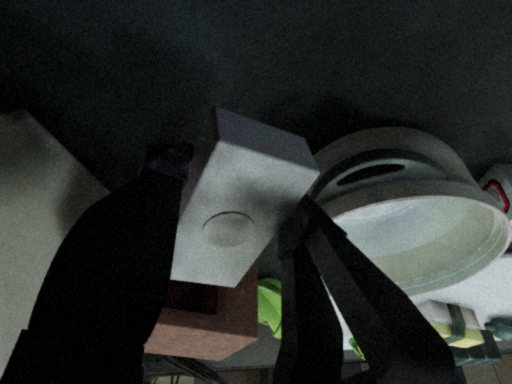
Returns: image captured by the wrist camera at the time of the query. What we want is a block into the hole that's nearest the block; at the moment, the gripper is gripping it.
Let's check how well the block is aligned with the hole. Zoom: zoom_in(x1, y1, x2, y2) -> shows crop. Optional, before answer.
zoom_in(40, 50, 340, 350)
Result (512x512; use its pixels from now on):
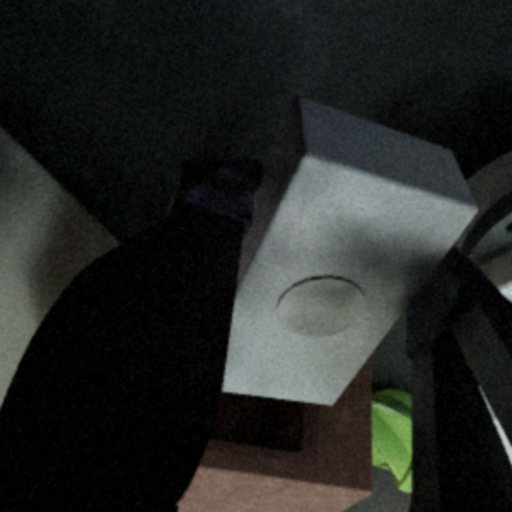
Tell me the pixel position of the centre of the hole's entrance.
(236, 398)
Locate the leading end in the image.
(263, 363)
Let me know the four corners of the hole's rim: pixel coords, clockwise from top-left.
(171, 343), (306, 373), (302, 453), (152, 429)
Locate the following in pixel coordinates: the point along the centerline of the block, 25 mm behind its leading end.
(298, 302)
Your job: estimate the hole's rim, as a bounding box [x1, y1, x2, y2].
[152, 343, 306, 453]
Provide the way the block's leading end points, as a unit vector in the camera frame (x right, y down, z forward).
[-0.44, 0.70, 0.56]
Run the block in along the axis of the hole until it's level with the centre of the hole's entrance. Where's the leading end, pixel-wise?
(242, 388)
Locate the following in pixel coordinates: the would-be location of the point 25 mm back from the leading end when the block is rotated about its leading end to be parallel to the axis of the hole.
(299, 318)
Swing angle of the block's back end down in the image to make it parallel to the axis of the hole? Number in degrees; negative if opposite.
+11
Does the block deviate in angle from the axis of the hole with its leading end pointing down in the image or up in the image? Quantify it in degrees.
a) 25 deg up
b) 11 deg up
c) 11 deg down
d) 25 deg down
c
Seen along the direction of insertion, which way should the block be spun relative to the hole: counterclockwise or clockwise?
It should be spun clockwise.
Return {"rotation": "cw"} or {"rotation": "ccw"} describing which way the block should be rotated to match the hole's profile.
{"rotation": "cw"}
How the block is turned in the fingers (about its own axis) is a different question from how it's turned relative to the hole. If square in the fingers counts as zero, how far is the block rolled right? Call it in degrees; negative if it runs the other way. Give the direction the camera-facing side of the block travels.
+7
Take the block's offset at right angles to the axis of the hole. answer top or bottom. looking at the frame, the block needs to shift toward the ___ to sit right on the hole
bottom
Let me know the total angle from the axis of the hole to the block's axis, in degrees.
11
